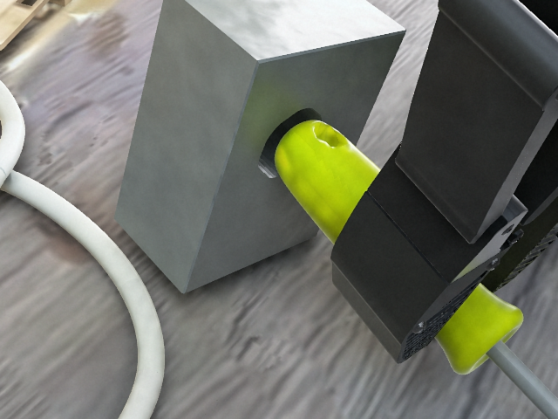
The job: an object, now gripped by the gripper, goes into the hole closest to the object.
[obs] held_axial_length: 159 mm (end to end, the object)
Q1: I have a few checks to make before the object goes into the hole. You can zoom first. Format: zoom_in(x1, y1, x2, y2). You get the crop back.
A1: zoom_in(210, 30, 360, 180)
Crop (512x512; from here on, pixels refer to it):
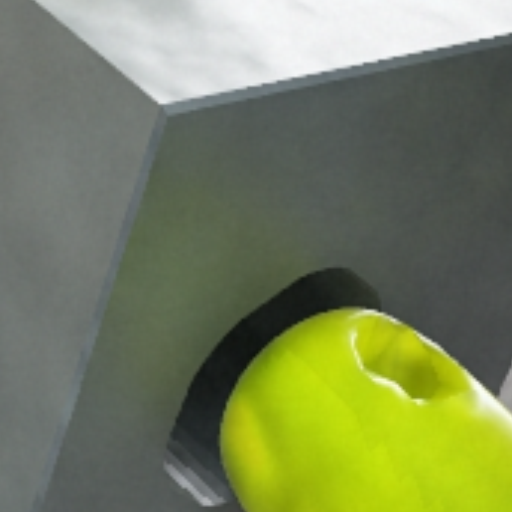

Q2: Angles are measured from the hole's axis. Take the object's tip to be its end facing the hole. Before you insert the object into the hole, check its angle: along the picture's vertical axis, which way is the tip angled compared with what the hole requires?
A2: Up

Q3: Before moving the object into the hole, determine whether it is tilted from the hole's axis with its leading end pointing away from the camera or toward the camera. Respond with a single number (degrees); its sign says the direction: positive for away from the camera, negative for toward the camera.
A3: -4

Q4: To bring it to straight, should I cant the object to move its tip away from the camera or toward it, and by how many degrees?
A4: Tip away from the camera, 4°

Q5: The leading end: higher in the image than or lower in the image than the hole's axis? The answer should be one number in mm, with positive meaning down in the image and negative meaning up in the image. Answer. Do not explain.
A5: -2

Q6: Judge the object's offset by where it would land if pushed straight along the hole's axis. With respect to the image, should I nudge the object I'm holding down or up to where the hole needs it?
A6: down

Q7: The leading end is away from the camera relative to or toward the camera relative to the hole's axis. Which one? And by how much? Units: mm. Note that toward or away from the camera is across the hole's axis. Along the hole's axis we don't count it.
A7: Toward, 4 mm
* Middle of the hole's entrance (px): [274, 389]
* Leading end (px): [276, 363]
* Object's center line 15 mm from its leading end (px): [381, 472]
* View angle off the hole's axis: 61 degrees
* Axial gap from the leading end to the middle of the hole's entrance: 1 mm
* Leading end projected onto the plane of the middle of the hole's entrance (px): [272, 359]
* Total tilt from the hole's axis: 6 degrees
